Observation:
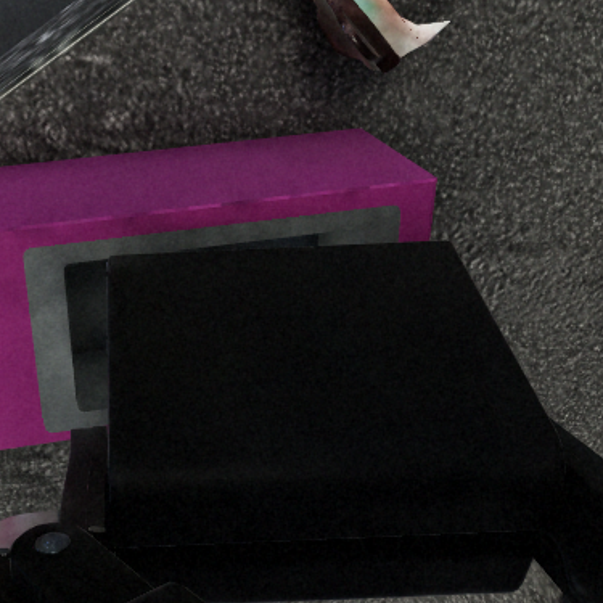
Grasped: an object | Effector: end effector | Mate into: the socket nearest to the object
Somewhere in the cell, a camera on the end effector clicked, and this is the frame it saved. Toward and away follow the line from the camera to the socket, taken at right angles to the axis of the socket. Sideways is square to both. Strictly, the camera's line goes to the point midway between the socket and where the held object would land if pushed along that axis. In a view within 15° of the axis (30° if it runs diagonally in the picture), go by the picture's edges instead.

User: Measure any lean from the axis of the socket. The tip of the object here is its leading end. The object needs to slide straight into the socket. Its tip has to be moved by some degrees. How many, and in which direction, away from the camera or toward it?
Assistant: 6 degrees, away from the camera.

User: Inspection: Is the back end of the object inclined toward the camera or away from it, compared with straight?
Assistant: The back end is inclined 6° away from the camera.

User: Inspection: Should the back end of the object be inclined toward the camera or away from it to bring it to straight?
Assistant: The back end should be inclined 6° toward the camera.

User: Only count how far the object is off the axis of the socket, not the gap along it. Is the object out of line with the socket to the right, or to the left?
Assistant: right

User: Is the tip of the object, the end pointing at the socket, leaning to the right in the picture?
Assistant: Yes

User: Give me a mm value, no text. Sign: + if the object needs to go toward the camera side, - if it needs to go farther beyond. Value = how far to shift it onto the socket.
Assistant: -5

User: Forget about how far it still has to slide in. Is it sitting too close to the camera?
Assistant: Yes
